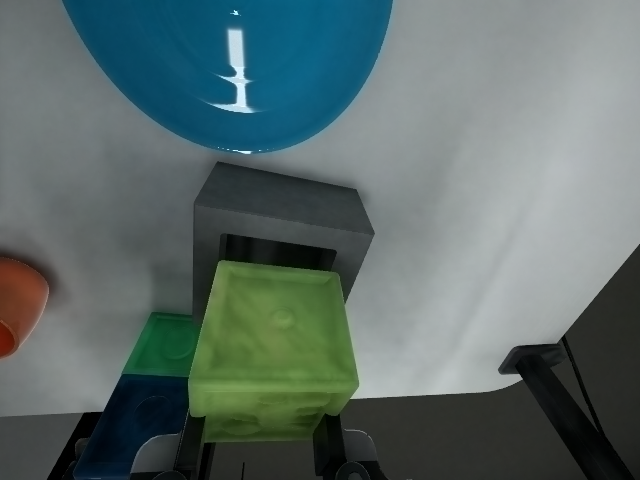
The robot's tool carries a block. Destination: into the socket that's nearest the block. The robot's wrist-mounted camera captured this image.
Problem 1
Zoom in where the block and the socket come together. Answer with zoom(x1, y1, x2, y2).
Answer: zoom(140, 150, 470, 480)
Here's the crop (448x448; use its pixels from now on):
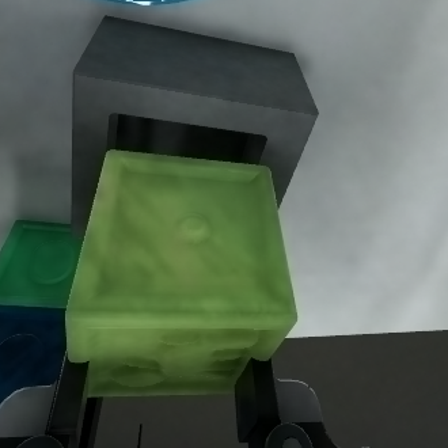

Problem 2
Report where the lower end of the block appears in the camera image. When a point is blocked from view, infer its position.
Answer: (180, 206)

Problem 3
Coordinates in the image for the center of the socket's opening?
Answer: (179, 181)

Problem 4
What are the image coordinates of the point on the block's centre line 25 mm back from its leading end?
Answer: (177, 268)

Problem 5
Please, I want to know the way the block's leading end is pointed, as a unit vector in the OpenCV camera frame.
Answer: [-0.09, -0.65, 0.76]

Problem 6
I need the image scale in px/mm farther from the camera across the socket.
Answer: 1.9

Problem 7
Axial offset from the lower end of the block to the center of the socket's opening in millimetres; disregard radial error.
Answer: 10.0 mm

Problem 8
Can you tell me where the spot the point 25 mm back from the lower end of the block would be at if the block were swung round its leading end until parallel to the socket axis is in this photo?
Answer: (176, 264)

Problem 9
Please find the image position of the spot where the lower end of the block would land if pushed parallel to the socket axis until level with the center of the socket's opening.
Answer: (181, 187)

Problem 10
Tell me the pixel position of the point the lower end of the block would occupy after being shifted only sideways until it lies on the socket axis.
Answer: (178, 200)

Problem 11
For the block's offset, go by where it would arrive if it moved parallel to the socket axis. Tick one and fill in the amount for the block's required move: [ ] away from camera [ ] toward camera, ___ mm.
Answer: Toward camera, 2.9 mm

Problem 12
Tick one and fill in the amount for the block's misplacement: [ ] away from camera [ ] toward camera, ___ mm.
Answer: Away from camera, 2.9 mm

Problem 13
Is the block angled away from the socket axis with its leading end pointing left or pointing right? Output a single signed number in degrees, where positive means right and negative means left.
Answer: -1.1

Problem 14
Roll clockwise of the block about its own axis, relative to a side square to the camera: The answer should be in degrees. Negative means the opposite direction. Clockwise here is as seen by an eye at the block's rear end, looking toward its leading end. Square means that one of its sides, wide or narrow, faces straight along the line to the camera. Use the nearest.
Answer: 6.6

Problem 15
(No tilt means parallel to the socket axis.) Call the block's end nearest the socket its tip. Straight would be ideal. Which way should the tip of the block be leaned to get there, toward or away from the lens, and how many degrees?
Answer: Away from the lens, 5.2°

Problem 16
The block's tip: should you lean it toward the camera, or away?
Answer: away

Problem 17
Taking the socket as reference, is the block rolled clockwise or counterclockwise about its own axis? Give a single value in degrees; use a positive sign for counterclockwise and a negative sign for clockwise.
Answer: 0.5

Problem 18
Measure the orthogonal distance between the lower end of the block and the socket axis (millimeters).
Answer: 3.1
